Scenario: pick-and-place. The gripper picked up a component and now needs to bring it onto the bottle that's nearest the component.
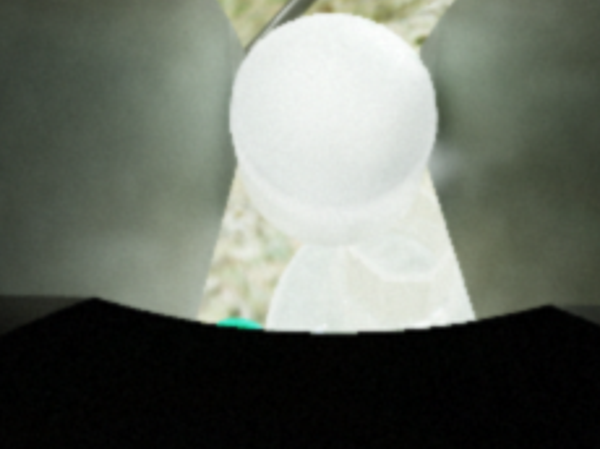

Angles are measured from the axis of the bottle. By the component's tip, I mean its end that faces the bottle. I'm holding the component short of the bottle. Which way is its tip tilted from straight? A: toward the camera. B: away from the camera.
B
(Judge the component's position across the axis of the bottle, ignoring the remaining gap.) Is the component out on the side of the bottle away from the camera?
No
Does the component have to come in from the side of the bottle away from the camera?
No
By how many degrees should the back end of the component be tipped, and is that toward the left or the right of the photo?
2°, toward the left.
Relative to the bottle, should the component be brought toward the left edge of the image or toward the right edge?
It should be brought toward the right edge.
